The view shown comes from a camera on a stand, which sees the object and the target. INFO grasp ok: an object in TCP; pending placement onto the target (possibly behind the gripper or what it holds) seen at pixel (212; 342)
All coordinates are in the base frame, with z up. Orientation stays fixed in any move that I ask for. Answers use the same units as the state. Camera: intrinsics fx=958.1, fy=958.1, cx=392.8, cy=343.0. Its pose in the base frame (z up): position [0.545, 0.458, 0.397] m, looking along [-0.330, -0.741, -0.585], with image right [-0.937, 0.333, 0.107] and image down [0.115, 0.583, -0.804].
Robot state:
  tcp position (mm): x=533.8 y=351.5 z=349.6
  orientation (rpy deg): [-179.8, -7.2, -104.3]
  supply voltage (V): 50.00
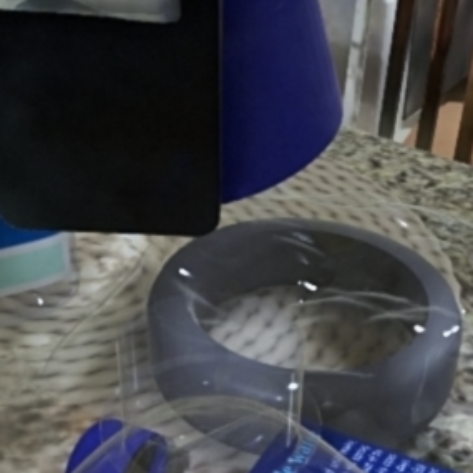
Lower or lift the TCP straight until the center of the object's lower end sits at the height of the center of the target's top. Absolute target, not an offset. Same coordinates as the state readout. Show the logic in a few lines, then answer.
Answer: Now at x=533.8 y=351.5 z=349.6
Move by x=0.0 y=0.0 z=-31.5
x: 533.8 + 0.0 = 533.8
y: 351.5 + 0.0 = 351.5
z: 349.6 - 31.5 = 318.1
=> x=533.8 y=351.5 z=318.1

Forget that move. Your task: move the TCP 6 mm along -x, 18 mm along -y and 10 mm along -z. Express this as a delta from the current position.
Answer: x=-6.0 y=-18.0 z=-10.0
